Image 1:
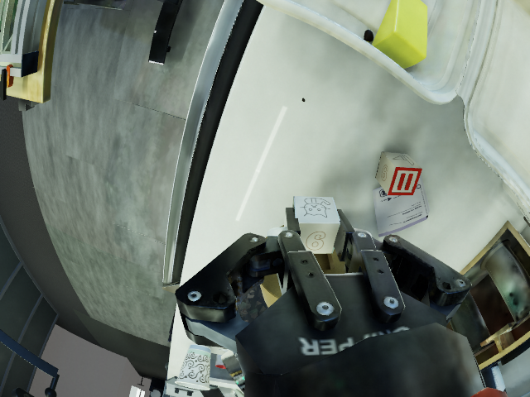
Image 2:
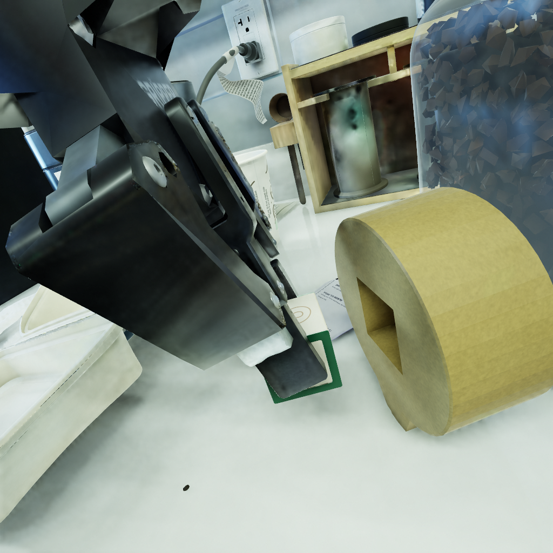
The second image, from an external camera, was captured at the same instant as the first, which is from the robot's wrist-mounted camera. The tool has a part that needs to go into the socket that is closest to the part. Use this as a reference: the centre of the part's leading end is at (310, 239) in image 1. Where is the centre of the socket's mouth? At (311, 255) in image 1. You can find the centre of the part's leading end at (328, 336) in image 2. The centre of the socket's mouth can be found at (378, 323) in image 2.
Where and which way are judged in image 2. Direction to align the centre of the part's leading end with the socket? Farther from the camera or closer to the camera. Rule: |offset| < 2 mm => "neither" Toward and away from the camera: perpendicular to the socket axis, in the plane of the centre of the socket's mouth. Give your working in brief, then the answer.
Image 2: leading end at (328, 336), socket at (378, 323)
Image 1: leading end at (310, 239), socket at (311, 255)
Let g be the gap along the axis, d the offset away from image 2's camera, and s the offset downward in image 2
s ≈ -2.2 mm
In image 2 it looks 21.8 mm out along the axis: 0.95 g + 0.3 d = 21.8
In image 1 it looks -0.6 mm across the axis (right is positive): 0.71 d - 0.7 s = -0.6
Solving: g = 23.9 mm, d = -3.0 mm
=> farther
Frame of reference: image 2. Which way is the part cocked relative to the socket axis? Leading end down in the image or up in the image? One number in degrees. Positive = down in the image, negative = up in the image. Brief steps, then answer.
Leading end at (328, 336)
10 mm back along its center line: (305, 342)
If it were straight, that would be at (306, 344)
The difference has a component of 2.0 px up in the image
At about 2.36 px/mm, that's 2.0 / 2.36 = 0.8 mm
Its back end leans asin(0.8 / 10) = 5° that way, so its leading end points down in the image
=> +5
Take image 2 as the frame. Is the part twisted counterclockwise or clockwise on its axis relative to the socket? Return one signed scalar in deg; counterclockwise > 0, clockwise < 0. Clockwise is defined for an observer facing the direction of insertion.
-2
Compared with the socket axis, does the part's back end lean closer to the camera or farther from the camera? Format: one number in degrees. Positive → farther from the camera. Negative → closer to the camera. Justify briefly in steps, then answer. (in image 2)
If it were straight, the part would be seen about 81° from end-on
It's seen about 87° from end-on
Its back end leans 87 - 81 = 6° farther from the camera, so its leading end points closer to the camera
=> +6
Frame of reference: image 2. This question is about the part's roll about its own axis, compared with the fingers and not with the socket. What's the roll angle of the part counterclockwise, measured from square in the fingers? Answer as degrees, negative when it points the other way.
-1
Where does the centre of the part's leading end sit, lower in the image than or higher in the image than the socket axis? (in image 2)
higher
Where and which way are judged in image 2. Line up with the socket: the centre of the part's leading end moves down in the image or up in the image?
down
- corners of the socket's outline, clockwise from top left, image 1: (290, 243), (327, 239), (334, 268), (293, 273)
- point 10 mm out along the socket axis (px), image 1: (311, 247)
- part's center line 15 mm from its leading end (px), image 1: (313, 224)
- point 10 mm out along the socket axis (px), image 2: (357, 331)
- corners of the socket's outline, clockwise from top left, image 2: (356, 276), (393, 309), (403, 375), (367, 333)
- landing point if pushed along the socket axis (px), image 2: (378, 318)
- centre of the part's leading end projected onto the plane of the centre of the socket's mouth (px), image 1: (311, 258)
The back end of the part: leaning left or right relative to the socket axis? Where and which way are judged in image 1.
right
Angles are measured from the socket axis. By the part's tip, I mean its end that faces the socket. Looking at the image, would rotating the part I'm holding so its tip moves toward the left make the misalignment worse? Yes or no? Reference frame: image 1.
Yes
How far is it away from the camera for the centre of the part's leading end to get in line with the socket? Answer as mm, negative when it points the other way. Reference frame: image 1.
+3.6
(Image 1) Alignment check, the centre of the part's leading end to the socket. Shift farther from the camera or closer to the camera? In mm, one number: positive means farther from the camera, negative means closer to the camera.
+3.6
